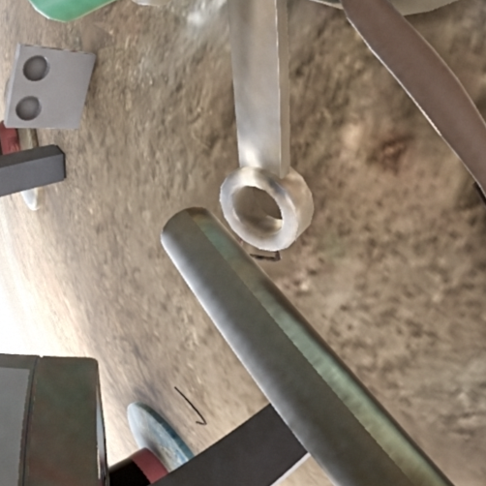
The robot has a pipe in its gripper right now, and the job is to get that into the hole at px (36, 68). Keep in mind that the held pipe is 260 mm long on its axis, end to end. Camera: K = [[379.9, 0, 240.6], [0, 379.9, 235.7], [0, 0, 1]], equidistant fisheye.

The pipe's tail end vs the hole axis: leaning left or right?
left
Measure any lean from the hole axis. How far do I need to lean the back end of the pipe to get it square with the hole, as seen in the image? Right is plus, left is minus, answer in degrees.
10°
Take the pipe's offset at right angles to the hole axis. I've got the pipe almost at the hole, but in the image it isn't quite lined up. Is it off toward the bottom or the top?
bottom
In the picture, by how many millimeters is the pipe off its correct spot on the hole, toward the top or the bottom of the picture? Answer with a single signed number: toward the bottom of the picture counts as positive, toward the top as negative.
+14.5 mm
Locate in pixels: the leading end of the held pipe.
(188, 229)
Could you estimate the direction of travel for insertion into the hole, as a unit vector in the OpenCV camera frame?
[-0.66, -0.54, 0.53]
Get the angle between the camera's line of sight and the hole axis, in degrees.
18
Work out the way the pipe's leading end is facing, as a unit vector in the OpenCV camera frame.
[-0.52, -0.57, 0.64]
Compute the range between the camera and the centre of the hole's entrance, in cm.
39.1 cm
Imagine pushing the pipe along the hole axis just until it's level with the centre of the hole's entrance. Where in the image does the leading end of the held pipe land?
(33, 84)
